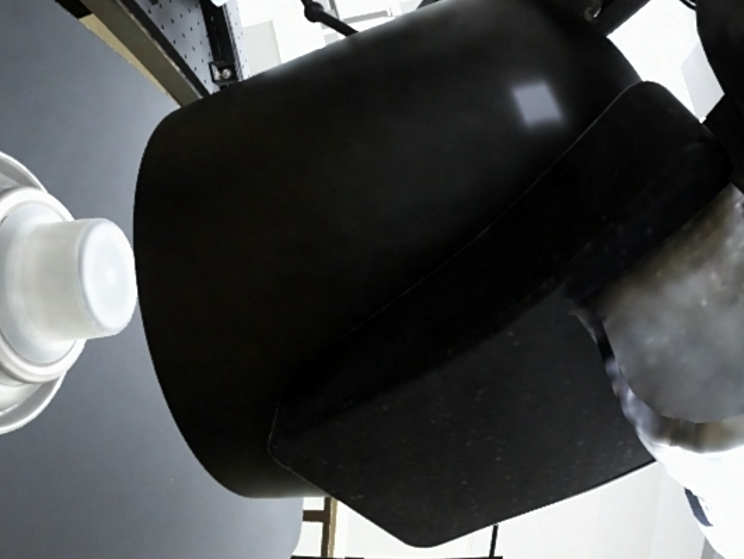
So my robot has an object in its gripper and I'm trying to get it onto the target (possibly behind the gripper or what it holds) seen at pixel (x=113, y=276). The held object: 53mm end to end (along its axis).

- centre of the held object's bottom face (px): (255, 295)
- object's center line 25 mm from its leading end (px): (441, 251)
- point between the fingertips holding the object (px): (357, 285)
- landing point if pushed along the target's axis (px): (116, 306)
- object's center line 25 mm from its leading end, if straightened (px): (445, 277)
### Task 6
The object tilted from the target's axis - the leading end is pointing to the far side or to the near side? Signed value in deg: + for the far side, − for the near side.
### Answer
10.0
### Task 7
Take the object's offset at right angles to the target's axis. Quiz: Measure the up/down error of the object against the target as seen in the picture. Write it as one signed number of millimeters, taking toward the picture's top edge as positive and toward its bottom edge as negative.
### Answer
-4.5 mm
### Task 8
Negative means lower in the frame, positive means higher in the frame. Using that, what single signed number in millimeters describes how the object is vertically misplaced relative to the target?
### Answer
-4.5 mm
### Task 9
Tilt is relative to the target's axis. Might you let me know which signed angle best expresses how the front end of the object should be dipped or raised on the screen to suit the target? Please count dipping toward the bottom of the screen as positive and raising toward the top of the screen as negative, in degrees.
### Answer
-7.0°
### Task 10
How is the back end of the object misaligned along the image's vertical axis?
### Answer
Tilted up
